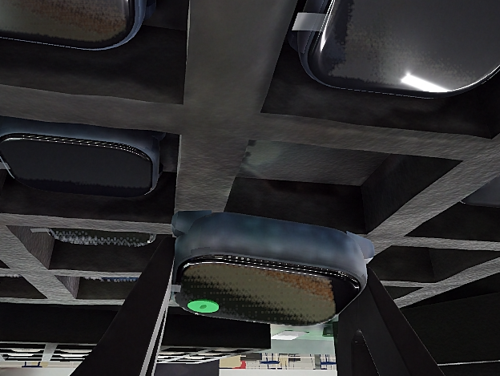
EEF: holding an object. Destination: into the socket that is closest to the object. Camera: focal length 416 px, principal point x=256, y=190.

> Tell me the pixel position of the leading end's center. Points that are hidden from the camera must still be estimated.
x=264, y=246
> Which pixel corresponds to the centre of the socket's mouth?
x=321, y=198
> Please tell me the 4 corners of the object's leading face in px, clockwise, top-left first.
x=196, y=201, x=358, y=226, x=316, y=281, x=186, y=263
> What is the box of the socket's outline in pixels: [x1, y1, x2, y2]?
[216, 137, 464, 235]
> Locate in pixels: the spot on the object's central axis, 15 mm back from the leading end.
x=262, y=301
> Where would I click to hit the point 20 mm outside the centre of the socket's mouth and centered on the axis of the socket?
x=326, y=260
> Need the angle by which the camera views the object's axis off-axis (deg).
61°
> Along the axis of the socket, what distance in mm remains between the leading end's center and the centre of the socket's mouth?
20.1 mm
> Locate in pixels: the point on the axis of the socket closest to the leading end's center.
x=327, y=260
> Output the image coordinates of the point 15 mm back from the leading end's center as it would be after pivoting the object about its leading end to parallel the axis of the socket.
x=266, y=305
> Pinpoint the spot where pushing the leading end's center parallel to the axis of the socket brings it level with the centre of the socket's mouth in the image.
x=262, y=178
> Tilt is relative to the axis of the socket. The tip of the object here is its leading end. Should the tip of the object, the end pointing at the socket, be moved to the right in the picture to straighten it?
No
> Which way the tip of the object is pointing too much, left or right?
It points too much to the right.
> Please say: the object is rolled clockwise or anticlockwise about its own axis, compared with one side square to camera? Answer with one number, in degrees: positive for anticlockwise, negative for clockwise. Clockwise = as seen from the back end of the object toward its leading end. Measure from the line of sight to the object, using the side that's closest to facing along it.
-12
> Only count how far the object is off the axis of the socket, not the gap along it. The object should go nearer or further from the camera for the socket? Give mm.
Further, 15.9 mm.
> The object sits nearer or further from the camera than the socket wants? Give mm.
Nearer, 15.9 mm.
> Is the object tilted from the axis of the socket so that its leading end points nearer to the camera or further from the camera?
further
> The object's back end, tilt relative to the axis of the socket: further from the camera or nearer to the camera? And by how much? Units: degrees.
nearer, 12°
